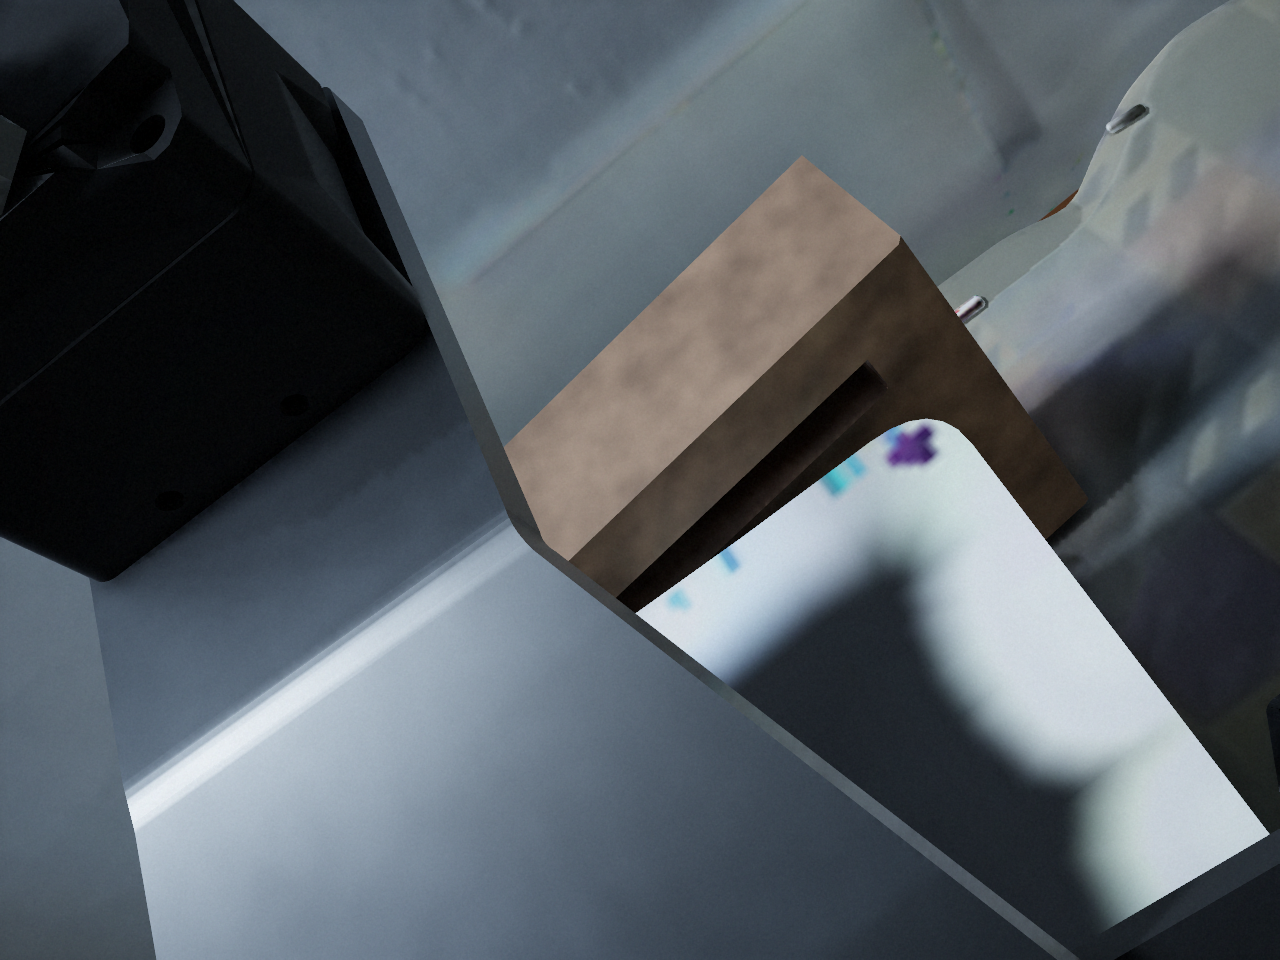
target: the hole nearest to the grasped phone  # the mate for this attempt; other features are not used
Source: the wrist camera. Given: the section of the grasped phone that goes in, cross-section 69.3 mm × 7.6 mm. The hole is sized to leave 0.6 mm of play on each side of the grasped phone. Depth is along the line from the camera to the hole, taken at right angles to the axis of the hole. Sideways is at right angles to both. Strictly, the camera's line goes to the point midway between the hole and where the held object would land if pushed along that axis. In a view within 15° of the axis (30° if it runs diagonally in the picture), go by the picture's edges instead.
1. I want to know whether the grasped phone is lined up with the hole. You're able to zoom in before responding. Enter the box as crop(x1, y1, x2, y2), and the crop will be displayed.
crop(380, 260, 1050, 930)
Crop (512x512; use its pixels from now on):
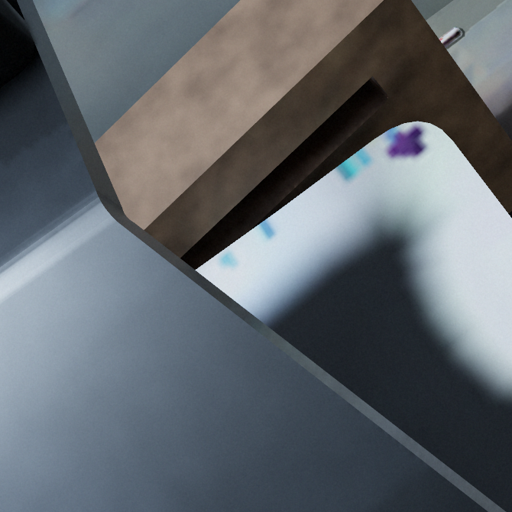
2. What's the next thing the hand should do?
Tilt the grasped phone's back end 9 degrees to the right, pivoting on its leading end. Shift the grasped phone 5.0 mm to the left and 4.1 mm toward the viewer. Then slide it straight in.
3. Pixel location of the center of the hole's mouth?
(249, 211)
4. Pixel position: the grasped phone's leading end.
(286, 217)
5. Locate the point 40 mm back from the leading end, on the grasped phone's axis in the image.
(373, 377)
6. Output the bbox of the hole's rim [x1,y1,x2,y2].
[110, 75, 390, 337]
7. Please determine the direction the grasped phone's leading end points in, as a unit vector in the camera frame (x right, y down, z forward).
[-0.31, -0.66, 0.68]
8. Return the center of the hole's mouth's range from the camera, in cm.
21.1 cm
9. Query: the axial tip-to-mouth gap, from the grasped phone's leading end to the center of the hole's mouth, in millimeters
3.6 mm
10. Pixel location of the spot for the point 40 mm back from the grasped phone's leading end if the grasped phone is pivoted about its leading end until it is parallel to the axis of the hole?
(404, 360)
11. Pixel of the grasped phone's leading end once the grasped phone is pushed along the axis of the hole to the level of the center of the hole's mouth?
(277, 205)
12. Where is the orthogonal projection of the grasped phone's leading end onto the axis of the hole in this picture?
(258, 223)
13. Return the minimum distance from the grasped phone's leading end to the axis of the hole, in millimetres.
6.5 mm
